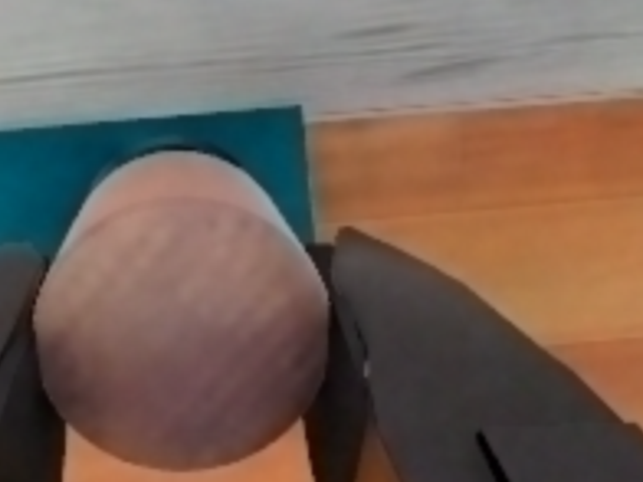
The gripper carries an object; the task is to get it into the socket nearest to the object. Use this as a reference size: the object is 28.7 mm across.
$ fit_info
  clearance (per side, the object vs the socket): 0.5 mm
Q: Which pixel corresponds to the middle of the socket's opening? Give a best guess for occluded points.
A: [174, 232]
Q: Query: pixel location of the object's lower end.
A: [178, 260]
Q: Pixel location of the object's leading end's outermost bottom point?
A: [178, 357]
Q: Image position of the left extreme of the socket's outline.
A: [80, 232]
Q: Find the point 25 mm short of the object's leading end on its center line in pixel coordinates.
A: [182, 332]
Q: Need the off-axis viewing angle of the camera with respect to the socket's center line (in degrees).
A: 3°
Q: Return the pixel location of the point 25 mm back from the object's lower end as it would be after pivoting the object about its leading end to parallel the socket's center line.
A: [187, 281]
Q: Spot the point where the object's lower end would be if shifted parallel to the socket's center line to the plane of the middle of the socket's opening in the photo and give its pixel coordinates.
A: [175, 250]
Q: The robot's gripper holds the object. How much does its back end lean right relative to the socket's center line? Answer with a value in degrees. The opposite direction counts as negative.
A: -1
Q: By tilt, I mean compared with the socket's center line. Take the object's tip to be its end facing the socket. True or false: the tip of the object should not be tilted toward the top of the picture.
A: True
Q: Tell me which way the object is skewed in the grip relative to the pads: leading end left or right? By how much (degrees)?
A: 0°
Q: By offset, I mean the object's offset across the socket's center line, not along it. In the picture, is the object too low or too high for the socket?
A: It's too low in the picture.
